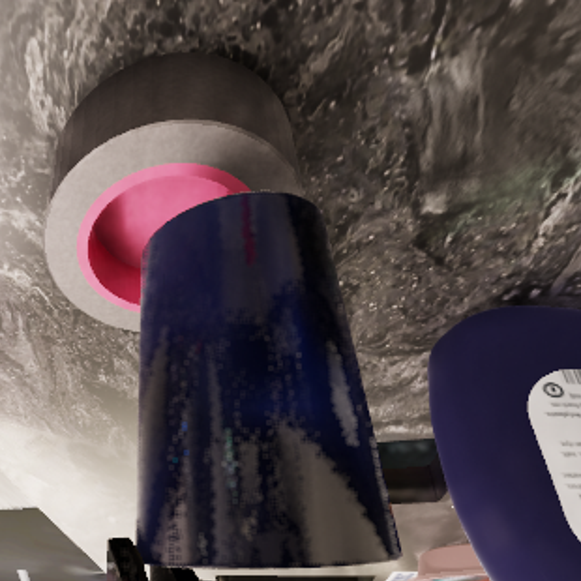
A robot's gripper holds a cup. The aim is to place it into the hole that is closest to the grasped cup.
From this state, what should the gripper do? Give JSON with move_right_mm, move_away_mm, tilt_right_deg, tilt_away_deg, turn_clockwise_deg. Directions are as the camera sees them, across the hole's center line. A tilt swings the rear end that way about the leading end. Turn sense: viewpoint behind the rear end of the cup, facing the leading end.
{"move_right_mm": -21.8, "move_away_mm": 18.2, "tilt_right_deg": -2, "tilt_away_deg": -19, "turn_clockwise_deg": 0}
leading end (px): [227, 244]
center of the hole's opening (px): [167, 250]
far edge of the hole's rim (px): [174, 306]
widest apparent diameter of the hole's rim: 168 px
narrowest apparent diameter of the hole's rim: 130 px
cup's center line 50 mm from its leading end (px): [241, 383]
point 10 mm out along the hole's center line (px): [168, 268]
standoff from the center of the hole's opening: 22 mm
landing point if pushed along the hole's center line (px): [223, 202]
